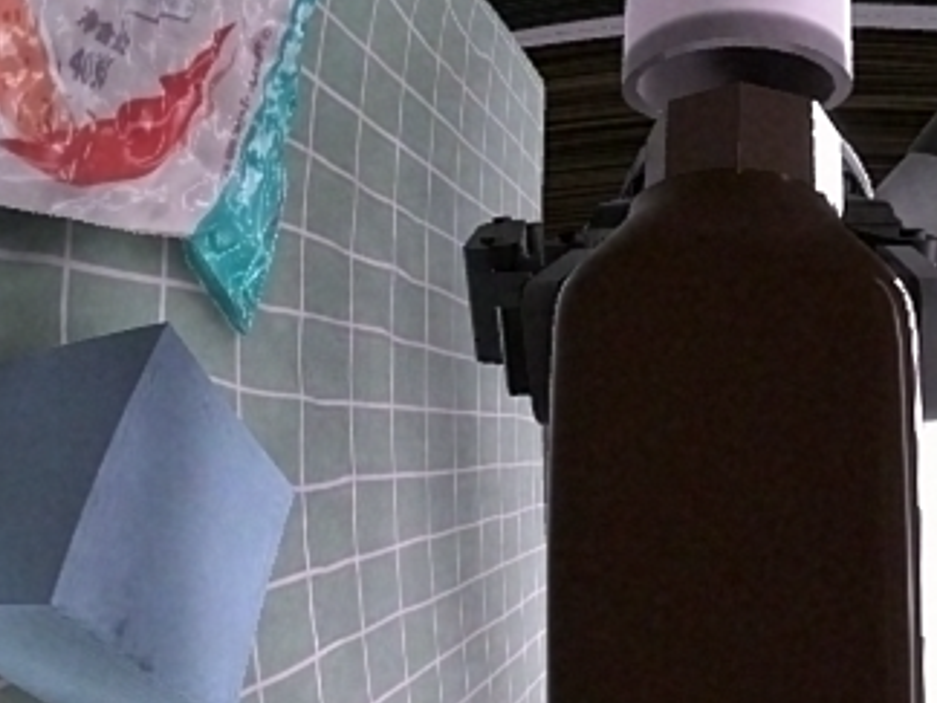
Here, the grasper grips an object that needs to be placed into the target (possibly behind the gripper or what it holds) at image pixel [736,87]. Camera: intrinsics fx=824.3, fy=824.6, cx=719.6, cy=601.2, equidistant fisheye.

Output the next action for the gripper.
Tilt the object's back end 13 deg to the far side, pivoting on its leading end. Then push it straight in.

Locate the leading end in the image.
[742, 136]

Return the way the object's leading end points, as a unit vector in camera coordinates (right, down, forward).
[0.01, -1.00, 0.02]

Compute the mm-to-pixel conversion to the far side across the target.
2.3

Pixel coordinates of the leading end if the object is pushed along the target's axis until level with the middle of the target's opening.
[741, 88]

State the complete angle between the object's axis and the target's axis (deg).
13 deg
